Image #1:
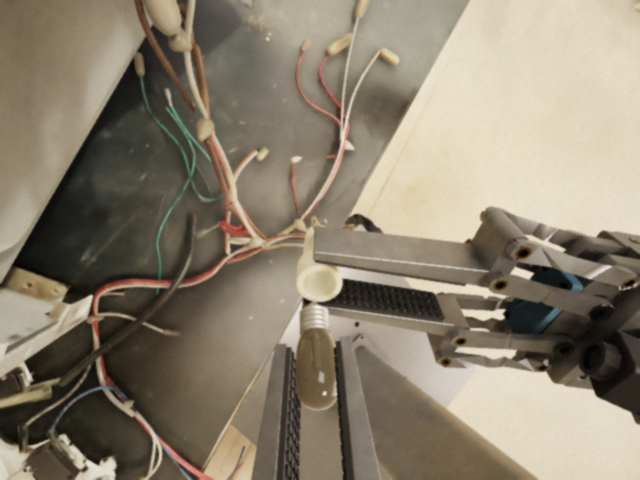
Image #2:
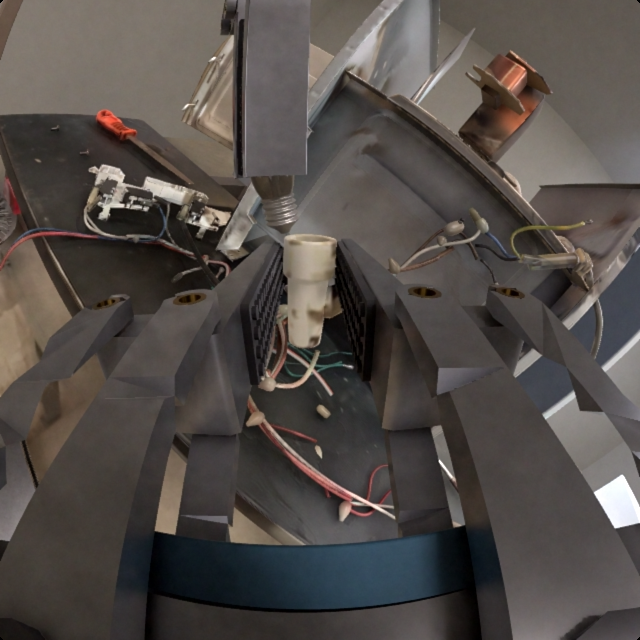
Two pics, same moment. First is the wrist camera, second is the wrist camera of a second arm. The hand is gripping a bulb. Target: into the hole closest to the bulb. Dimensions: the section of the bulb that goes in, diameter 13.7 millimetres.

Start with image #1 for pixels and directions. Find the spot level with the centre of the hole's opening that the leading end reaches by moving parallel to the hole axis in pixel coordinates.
[313, 301]
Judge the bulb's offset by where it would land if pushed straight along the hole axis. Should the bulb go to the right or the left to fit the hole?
It should go to the right.
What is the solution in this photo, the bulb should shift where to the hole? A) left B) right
B
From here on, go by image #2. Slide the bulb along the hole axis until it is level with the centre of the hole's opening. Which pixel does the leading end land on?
[285, 236]
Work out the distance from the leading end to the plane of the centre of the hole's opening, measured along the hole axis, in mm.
2 mm
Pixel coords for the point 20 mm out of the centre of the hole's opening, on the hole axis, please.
[313, 189]
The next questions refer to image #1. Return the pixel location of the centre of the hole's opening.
[319, 285]
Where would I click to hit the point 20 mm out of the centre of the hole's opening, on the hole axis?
[320, 315]
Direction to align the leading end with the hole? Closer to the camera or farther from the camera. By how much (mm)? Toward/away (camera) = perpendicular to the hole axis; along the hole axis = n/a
closer, 10 mm
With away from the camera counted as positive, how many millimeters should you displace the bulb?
-10 mm
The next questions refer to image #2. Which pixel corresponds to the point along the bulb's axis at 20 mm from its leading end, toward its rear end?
[274, 185]
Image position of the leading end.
[285, 232]
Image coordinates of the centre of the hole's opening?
[310, 238]
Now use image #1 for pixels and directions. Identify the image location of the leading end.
[313, 303]
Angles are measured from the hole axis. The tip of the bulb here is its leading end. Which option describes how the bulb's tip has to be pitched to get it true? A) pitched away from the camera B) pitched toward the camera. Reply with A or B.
A
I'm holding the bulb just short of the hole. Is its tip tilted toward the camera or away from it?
Toward the camera.
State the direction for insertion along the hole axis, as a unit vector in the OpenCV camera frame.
[-0.02, -0.50, 0.86]
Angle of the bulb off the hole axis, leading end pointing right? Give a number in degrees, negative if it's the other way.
-3
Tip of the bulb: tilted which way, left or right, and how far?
3° to the left
